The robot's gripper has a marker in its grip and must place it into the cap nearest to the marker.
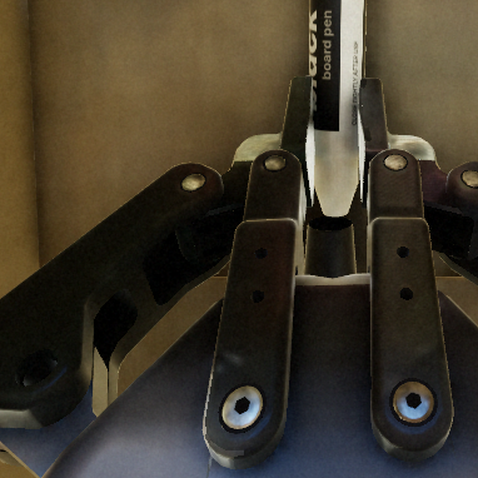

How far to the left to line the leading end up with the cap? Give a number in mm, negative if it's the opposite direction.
1.7
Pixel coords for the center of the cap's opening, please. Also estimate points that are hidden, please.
[330, 224]
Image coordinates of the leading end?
[335, 212]
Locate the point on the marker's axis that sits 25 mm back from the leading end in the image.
[336, 137]
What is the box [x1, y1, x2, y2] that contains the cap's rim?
[308, 217, 351, 231]
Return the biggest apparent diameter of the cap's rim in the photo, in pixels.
43 px
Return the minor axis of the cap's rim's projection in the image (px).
15 px
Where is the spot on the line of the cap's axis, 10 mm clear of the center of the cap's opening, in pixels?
[330, 194]
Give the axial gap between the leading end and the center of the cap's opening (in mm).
4.7 mm
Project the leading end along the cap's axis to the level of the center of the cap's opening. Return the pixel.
[335, 226]
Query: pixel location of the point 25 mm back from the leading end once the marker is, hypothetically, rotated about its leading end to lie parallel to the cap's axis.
[336, 137]
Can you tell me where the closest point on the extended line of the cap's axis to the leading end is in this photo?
[330, 210]
